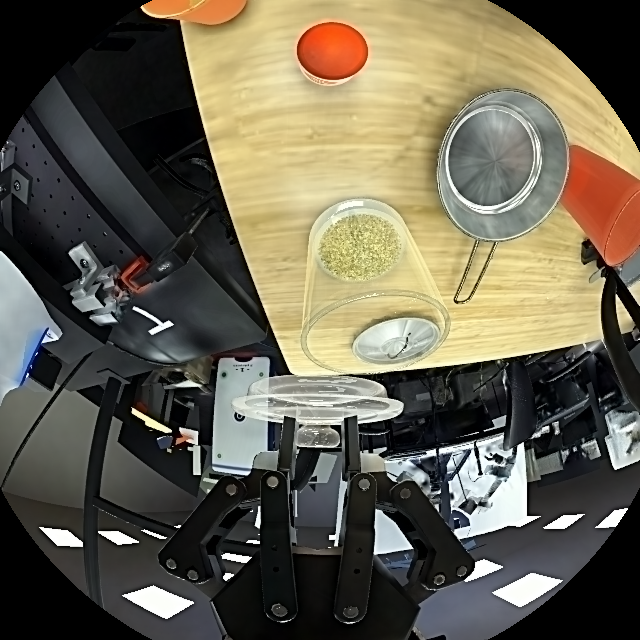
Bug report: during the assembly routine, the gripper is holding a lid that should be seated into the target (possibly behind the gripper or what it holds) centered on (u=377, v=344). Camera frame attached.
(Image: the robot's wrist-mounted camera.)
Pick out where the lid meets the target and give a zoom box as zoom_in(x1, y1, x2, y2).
zoom_in(130, 160, 510, 540)
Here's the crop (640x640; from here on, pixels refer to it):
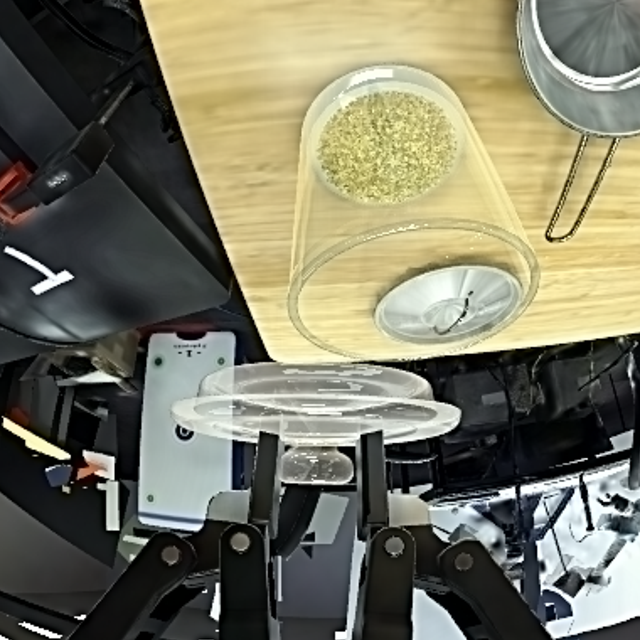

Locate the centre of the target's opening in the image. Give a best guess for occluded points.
x=417, y=310

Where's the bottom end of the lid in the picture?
x=315, y=390

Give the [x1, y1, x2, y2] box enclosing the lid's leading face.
[200, 358, 431, 409]

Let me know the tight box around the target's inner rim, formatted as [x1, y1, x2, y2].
[297, 230, 533, 358]

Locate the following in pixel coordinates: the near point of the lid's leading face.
x=294, y=358

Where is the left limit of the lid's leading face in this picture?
x=208, y=389

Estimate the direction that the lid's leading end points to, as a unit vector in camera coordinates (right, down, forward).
[0.02, -0.88, 0.48]

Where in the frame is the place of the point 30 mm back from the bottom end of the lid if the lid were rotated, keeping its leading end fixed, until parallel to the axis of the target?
x=316, y=480

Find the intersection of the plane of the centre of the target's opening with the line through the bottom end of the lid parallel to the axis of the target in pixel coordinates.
x=315, y=330

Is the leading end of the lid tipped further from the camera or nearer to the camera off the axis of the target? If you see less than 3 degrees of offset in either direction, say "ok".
nearer

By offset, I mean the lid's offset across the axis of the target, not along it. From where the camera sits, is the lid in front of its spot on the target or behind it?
behind

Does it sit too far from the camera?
Yes.
